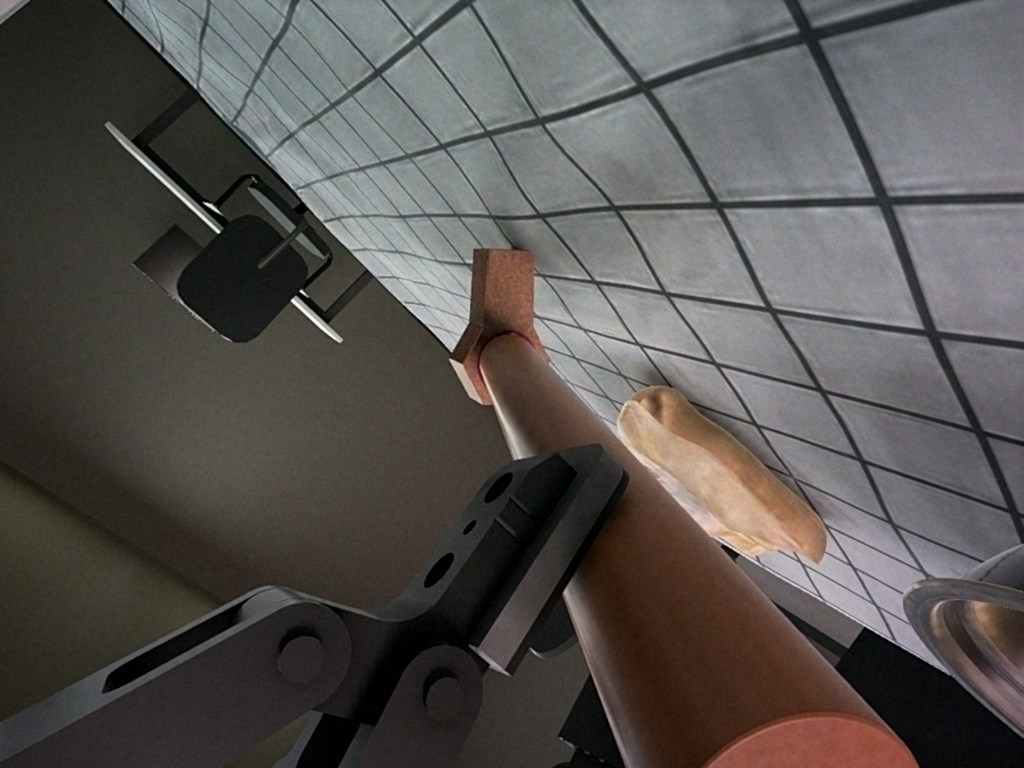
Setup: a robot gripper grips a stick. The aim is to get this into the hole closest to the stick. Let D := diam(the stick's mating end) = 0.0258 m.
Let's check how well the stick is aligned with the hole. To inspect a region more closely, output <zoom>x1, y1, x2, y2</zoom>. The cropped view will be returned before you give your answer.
<zoom>450, 200, 680, 430</zoom>
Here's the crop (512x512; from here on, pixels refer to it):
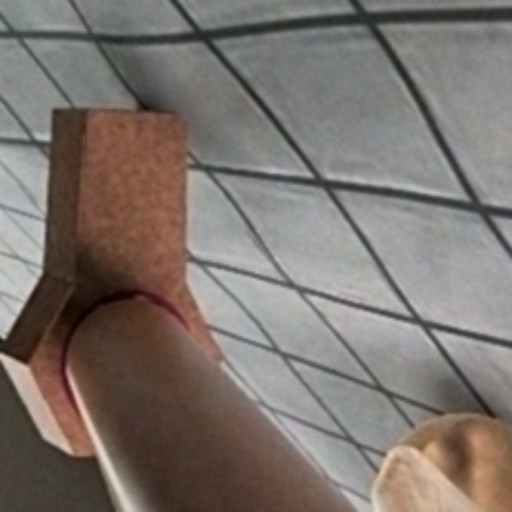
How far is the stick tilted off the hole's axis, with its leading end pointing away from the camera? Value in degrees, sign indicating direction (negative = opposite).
15.8
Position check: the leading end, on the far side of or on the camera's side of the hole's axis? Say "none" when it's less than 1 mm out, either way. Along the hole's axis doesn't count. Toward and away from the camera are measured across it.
camera's side
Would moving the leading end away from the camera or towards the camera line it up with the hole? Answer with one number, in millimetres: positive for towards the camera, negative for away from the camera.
-3
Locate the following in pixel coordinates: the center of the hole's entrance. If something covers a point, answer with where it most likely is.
(129, 363)
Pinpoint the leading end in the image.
(129, 362)
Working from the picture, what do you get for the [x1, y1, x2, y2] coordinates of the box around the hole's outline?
[66, 295, 189, 429]
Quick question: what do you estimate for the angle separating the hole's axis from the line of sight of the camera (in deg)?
25.7
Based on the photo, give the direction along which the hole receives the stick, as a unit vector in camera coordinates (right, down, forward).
[-0.41, -0.19, 0.89]
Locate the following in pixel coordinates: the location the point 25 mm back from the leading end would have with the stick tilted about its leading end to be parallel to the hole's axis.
(183, 382)
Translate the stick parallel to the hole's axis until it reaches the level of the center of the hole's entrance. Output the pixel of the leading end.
(115, 356)
